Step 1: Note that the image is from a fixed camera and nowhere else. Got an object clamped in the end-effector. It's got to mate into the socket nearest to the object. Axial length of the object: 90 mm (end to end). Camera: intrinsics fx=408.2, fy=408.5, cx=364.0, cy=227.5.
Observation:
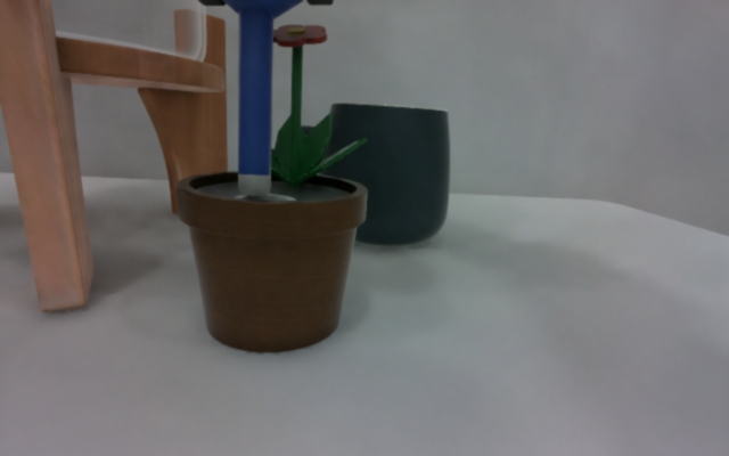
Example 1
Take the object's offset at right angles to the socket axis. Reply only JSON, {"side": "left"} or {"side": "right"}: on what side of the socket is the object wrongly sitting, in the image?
{"side": "left"}
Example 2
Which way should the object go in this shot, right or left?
It should go right.
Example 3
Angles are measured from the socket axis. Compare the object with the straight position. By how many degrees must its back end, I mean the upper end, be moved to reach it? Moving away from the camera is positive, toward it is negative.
-7.3°
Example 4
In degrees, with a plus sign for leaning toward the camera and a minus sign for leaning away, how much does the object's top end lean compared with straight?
-7.3°
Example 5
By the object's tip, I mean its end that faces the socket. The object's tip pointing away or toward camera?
toward
